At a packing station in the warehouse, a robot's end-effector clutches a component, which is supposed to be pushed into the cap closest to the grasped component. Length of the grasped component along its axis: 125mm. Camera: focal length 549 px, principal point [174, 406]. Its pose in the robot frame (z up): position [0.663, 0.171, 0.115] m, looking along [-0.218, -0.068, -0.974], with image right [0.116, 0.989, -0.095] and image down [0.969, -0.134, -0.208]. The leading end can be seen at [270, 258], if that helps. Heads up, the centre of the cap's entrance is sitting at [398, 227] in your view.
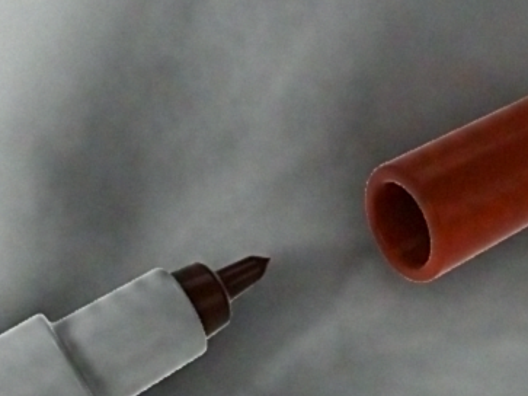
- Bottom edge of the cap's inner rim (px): [417, 268]
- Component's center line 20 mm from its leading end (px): [123, 343]
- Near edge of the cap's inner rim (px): [422, 216]
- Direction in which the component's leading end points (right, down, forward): [0.85, -0.51, 0.11]
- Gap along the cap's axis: 19.4 mm
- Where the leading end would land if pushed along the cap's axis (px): [417, 183]
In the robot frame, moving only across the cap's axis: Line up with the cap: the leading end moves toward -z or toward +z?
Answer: -z
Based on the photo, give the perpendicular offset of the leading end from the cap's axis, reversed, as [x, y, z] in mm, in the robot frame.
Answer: [0.8, 0.3, -8.7]
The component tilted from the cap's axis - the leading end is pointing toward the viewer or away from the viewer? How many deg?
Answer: 6° away
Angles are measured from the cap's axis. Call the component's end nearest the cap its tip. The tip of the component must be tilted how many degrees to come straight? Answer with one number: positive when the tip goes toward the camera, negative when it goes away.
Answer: +6°
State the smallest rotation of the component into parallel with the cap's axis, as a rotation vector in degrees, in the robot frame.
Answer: [4, 2, -5]
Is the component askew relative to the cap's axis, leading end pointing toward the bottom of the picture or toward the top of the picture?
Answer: Up
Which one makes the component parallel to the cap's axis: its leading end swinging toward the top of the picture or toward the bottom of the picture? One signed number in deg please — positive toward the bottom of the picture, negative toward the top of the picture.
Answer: 3
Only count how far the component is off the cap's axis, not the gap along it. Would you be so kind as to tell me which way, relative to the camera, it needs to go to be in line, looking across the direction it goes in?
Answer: Away from the camera
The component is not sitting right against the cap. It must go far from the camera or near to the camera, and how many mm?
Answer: Far from the camera, by 7.8 mm.
